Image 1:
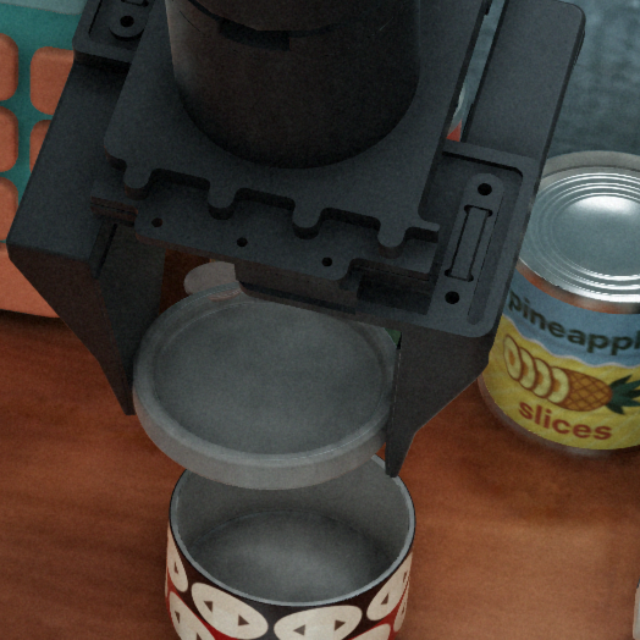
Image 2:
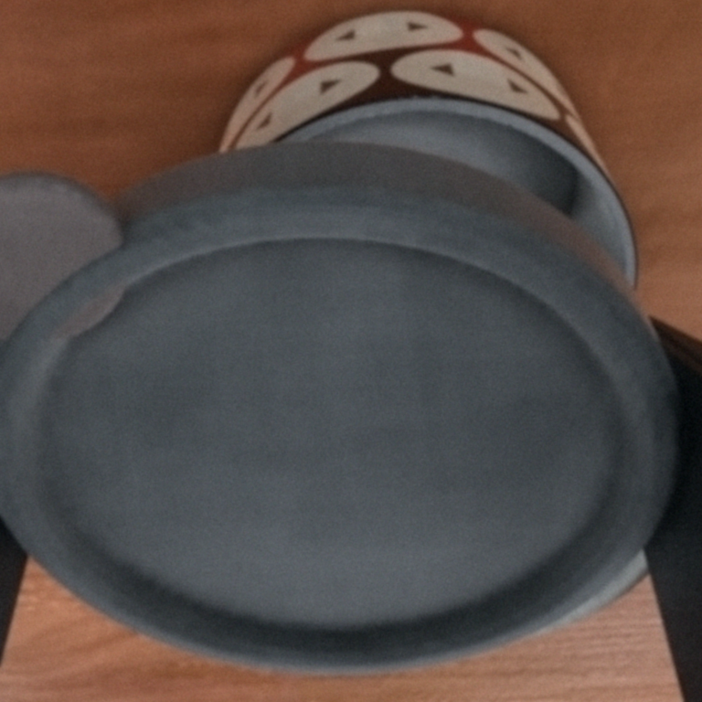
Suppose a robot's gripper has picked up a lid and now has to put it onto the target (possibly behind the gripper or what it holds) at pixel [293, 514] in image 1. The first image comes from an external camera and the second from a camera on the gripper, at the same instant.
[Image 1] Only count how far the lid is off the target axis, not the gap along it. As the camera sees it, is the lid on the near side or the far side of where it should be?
the far side
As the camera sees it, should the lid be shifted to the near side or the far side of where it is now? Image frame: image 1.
the near side
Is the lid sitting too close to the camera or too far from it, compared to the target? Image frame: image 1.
Too far
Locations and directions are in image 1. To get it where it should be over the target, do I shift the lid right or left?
right
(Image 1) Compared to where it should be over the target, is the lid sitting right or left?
left
